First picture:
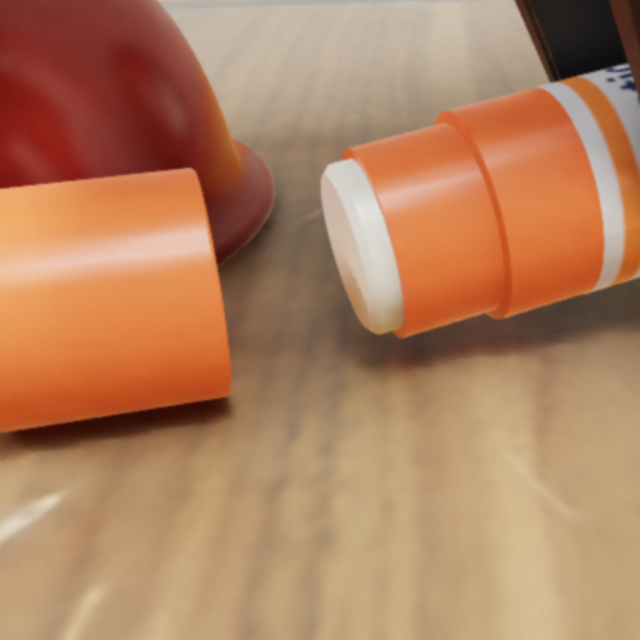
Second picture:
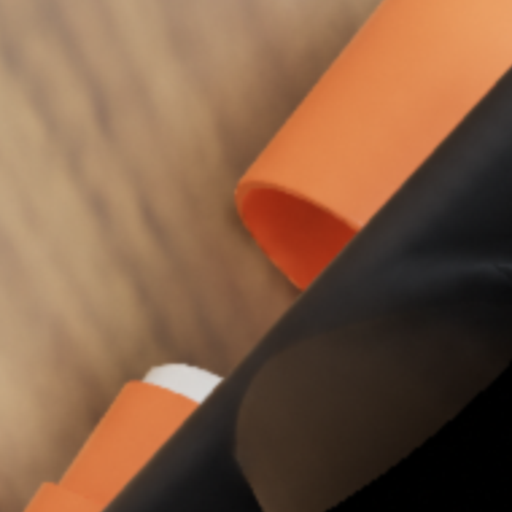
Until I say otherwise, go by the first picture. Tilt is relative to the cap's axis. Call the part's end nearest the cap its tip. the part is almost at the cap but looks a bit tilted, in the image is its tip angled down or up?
its tip is angled down.

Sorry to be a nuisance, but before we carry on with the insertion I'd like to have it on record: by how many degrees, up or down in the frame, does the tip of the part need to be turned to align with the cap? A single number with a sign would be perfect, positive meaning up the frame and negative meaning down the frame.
+8°

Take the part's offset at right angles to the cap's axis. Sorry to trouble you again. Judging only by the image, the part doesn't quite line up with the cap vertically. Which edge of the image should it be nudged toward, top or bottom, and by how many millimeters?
Bottom, 1 mm

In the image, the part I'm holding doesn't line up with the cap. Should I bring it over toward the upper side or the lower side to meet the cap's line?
lower

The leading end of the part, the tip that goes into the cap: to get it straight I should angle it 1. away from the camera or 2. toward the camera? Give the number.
2

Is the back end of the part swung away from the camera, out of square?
No

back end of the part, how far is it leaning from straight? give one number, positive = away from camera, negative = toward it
-2°

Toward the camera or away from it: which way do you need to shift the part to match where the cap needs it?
Toward

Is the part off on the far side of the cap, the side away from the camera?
Yes
